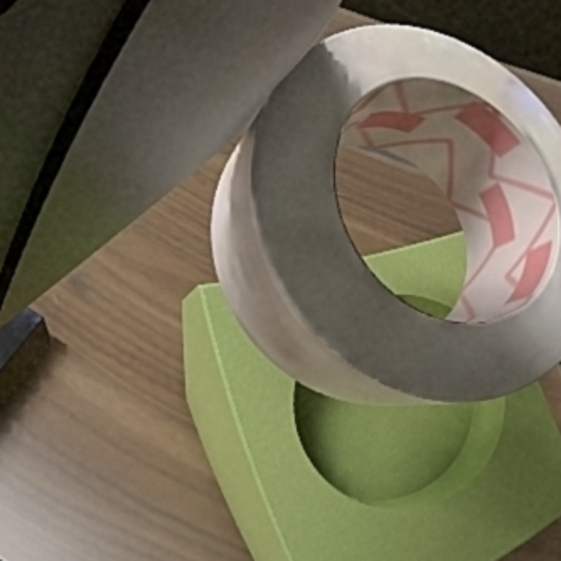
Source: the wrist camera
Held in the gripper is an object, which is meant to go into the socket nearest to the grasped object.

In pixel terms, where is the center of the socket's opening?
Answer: [409, 401]
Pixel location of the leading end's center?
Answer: [379, 240]
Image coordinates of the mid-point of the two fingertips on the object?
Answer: [430, 176]
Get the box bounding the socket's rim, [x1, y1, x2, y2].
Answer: [293, 294, 504, 509]
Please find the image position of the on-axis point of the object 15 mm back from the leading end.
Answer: [418, 217]
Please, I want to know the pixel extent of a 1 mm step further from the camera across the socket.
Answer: 3.2
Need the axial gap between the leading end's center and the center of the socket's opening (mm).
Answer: 48.9
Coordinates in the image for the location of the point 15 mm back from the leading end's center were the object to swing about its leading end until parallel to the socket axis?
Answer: [417, 217]
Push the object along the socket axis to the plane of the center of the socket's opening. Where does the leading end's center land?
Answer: [299, 283]
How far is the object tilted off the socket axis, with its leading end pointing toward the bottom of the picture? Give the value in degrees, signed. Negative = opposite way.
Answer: 0
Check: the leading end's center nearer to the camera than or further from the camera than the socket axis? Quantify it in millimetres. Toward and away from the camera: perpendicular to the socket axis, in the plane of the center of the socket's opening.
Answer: 24.6 mm nearer
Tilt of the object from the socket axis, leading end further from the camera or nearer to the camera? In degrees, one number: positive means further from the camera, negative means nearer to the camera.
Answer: -1
